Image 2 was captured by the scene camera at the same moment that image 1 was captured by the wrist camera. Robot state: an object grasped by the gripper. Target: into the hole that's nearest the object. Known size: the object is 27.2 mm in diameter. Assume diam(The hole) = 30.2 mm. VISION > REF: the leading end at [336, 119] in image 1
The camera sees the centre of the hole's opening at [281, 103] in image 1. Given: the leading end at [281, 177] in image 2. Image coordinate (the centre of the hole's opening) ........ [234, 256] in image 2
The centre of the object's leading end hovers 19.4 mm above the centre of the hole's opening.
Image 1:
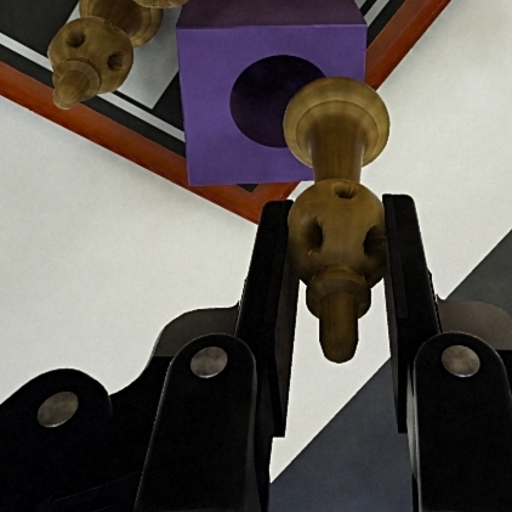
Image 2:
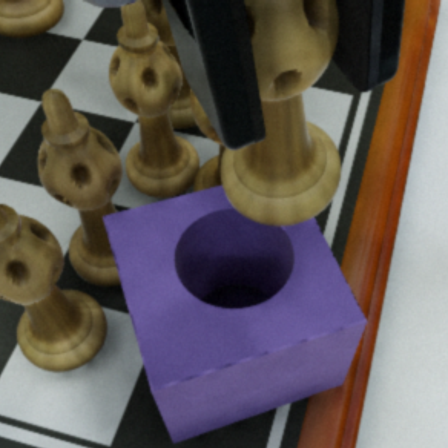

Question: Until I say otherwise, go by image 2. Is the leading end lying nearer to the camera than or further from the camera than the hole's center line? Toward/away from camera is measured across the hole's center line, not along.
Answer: Further
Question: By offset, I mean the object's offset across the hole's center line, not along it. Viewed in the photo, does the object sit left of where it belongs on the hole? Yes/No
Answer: No
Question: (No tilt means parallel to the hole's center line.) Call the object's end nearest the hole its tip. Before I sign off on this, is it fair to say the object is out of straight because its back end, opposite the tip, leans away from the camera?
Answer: No
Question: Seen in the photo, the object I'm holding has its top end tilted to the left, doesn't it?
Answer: Yes
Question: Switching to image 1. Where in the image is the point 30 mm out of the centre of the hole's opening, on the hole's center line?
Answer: [287, 158]
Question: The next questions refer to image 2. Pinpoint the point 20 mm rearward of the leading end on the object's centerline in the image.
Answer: [277, 119]
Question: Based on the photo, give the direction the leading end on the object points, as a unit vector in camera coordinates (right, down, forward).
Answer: [0.07, 0.39, 0.92]
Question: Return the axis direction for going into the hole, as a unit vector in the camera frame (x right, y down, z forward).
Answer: [-0.02, 0.50, 0.87]
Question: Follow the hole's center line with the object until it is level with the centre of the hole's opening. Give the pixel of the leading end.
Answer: [277, 228]
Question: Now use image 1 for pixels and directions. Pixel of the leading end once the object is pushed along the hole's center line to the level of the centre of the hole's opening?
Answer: [327, 87]
